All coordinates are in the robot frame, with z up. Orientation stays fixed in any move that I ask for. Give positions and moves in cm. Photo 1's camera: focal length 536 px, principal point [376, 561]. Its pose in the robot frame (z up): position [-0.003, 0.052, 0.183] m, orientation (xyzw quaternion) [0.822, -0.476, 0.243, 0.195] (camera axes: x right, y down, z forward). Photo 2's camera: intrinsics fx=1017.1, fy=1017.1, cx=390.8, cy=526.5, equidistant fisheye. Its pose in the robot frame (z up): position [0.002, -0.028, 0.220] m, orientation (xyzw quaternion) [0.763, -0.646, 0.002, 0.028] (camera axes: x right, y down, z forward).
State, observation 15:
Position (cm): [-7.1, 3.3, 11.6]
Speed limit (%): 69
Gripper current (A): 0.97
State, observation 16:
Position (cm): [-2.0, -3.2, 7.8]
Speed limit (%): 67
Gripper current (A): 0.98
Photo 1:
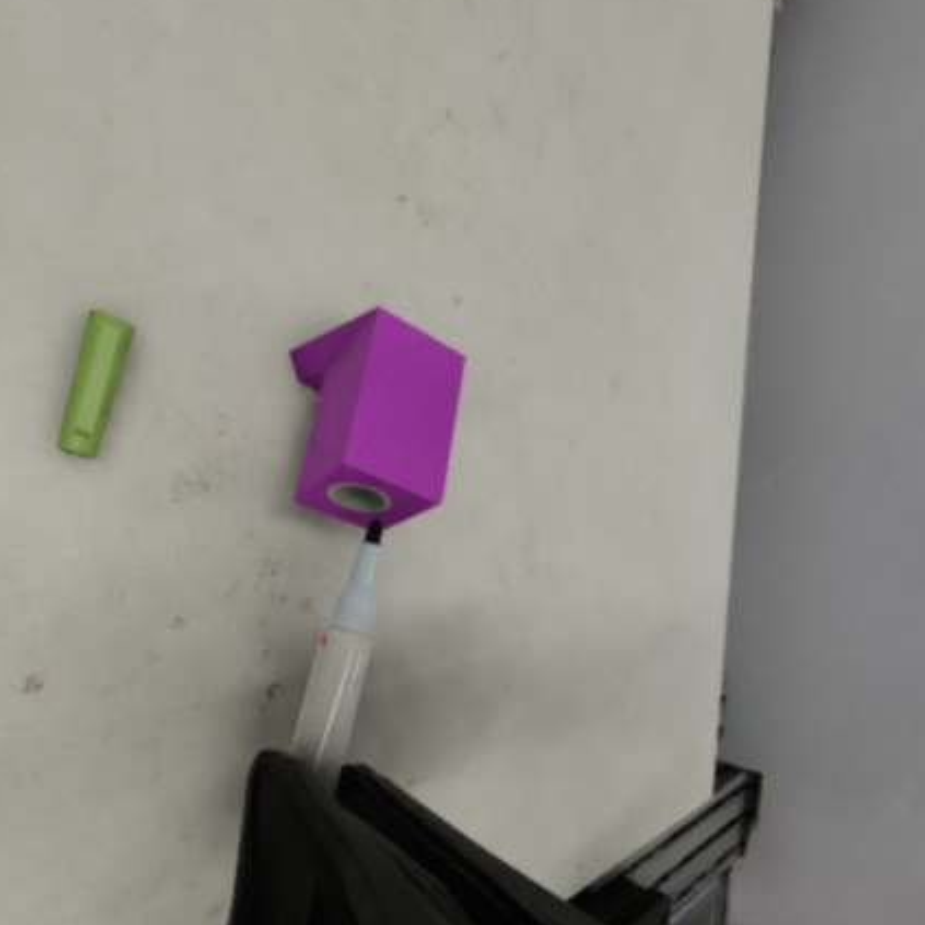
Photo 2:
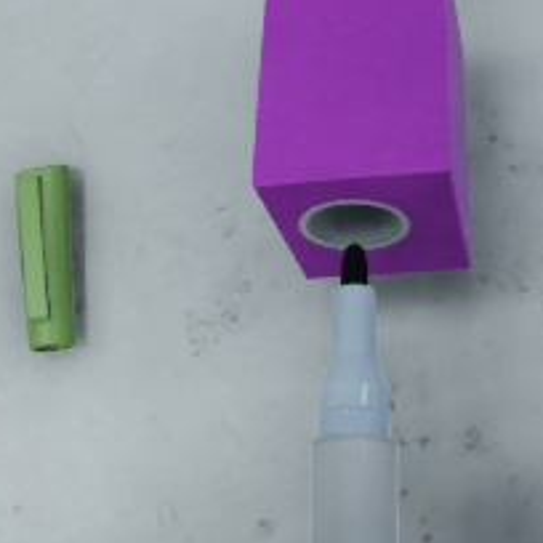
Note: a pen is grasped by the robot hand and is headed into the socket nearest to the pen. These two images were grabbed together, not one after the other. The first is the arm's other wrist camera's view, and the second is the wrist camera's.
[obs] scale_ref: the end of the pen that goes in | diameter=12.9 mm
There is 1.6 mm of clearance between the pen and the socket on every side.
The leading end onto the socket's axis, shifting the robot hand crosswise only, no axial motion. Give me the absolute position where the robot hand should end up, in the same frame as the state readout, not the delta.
[-2.2, -3.2, 6.8]
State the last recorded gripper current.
0.98 A
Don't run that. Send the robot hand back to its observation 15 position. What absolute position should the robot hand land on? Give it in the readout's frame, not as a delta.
[-7.1, 3.3, 11.6]
